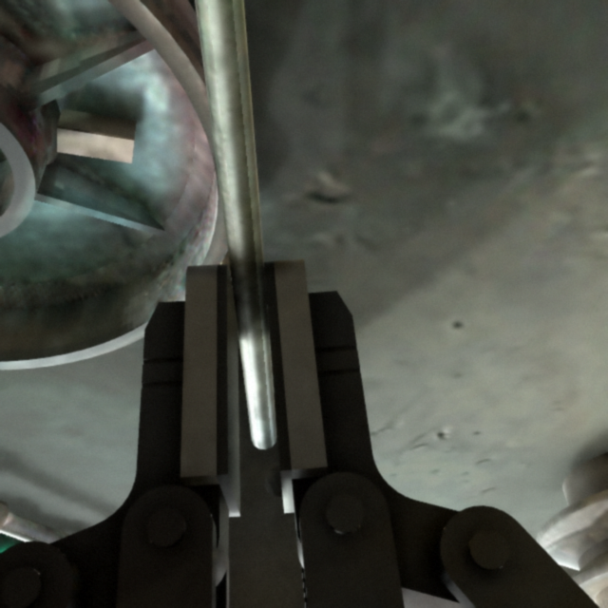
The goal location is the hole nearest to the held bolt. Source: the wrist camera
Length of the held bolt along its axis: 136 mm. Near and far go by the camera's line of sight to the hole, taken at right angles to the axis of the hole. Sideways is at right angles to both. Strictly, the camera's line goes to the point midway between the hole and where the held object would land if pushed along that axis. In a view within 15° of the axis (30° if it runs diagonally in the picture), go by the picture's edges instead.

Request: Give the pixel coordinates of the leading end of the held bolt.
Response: [264, 438]

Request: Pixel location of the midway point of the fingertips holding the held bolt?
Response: [250, 324]

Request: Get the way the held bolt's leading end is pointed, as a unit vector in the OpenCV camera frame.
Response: [0.01, 0.64, 0.77]

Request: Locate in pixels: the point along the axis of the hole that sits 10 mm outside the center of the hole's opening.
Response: [273, 463]

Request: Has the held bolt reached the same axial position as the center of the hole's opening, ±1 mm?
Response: No

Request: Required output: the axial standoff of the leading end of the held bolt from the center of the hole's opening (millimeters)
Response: 19.8

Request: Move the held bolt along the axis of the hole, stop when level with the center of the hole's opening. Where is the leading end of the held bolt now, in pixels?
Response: [280, 474]

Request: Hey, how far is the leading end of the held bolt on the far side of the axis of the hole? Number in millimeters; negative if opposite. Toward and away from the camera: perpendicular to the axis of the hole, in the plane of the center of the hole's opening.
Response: 1.5

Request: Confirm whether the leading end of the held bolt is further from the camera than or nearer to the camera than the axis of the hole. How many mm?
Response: 1.5 mm further

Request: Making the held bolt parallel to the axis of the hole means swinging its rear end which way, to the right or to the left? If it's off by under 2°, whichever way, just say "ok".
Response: Left

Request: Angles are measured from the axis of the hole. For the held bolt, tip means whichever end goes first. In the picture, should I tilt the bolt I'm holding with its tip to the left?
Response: No
